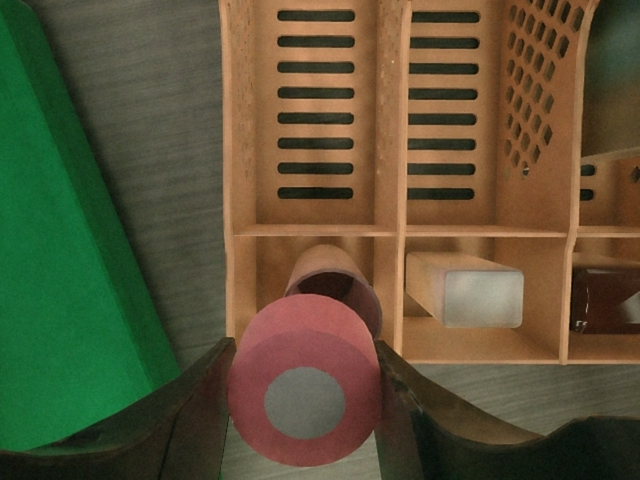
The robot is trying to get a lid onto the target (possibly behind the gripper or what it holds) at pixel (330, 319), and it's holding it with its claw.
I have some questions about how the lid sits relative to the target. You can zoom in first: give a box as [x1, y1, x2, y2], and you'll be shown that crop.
[180, 230, 430, 480]
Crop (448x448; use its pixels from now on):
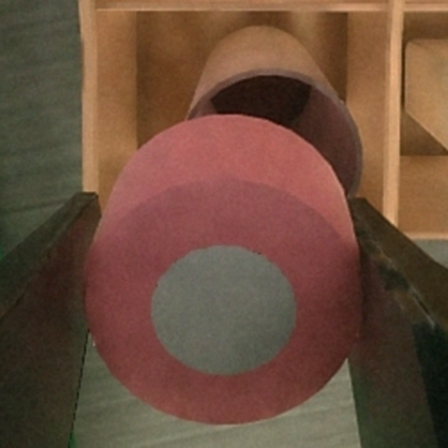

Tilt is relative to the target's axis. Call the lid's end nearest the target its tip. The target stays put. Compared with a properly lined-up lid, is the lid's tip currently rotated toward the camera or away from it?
The tip is rotated 8.6° toward the camera.

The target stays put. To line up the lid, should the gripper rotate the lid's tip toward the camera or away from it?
Rotate the tip 8.6° away from the camera.

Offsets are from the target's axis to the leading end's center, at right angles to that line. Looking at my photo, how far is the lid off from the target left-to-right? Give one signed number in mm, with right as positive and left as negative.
-8.8 mm

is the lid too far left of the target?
yes

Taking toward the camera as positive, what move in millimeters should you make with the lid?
4.5 mm

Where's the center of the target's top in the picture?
(269, 160)

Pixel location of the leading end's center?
(227, 229)

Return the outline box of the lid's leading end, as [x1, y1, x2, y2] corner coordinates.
[106, 115, 348, 336]

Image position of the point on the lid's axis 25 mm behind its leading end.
(223, 311)

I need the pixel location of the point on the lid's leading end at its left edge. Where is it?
(105, 233)

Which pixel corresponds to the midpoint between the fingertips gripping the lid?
(226, 186)

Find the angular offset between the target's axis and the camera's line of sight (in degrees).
14.9°

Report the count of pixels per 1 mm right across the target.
4.5

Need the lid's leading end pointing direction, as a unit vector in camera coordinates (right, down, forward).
[-0.01, -0.22, 0.98]

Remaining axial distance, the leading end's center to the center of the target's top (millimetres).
Unclear from nearly end-on: roughly 17 to 35 mm. A look from the side would help.

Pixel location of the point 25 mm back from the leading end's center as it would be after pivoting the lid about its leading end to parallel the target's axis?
(224, 288)
